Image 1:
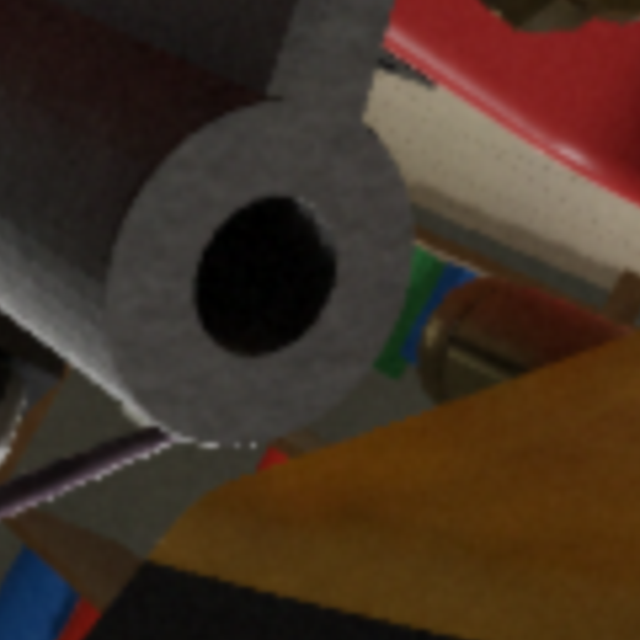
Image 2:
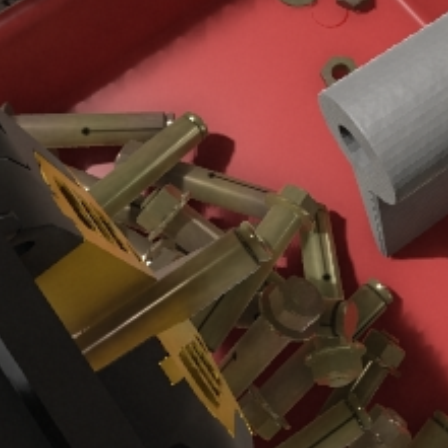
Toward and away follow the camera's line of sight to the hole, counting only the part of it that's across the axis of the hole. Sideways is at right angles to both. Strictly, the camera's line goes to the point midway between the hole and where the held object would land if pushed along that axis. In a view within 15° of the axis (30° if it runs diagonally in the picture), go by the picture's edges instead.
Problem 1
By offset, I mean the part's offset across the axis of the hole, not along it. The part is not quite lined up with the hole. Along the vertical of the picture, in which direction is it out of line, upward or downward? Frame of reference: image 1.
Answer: Upward
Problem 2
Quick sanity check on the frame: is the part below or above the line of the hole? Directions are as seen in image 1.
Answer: Above
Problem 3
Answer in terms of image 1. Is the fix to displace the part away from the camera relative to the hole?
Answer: Yes
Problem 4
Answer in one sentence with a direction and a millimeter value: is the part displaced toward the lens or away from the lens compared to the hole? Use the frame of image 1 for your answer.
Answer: It is displaced 4 mm toward the lens.
